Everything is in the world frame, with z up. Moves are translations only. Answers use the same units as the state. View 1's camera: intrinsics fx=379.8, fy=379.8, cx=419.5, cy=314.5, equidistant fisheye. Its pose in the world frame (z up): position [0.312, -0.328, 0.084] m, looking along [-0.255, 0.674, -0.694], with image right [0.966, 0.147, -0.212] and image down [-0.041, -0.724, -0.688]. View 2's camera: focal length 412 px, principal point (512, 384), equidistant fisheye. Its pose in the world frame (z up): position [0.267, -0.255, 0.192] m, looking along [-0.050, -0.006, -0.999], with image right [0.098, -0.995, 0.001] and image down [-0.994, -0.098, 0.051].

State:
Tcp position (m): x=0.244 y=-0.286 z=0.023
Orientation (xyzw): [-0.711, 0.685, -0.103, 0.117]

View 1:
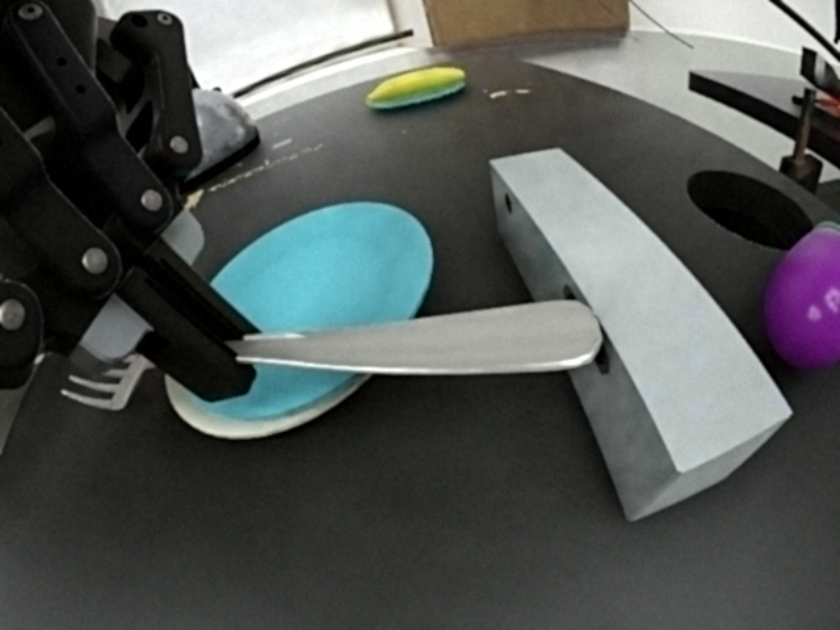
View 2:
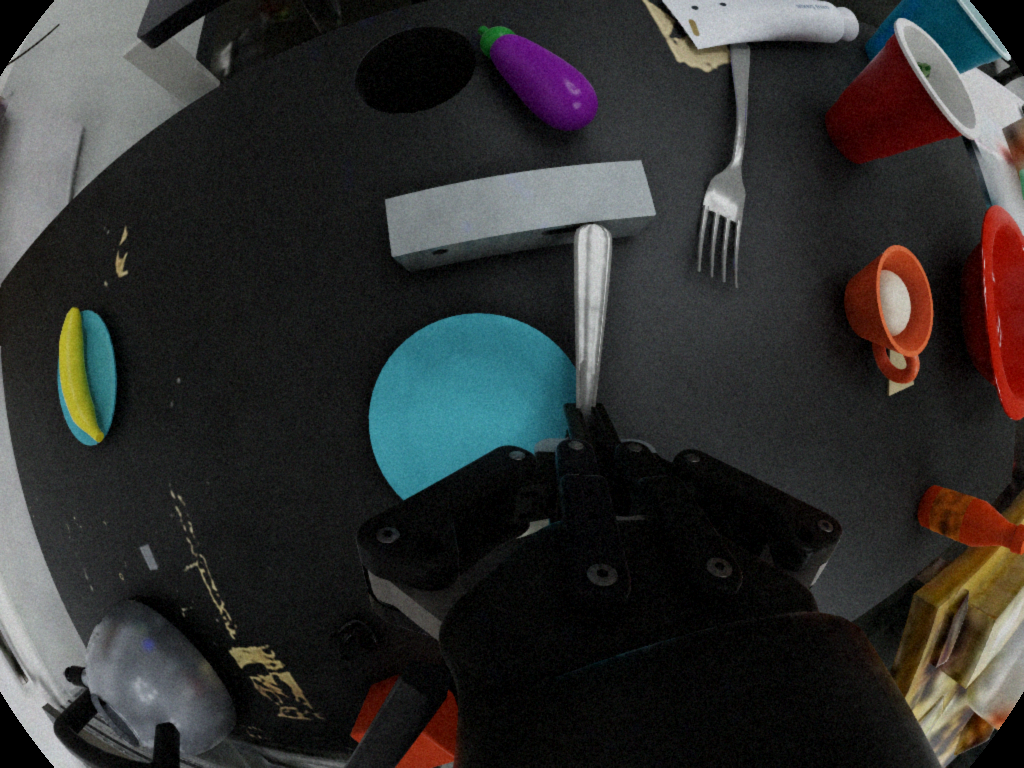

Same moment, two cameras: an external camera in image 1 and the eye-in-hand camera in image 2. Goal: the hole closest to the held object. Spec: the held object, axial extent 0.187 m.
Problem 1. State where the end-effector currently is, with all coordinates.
x=0.244 y=-0.286 z=0.023

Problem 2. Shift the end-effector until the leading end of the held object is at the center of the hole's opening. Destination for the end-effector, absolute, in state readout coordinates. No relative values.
x=0.244 y=-0.277 z=0.013
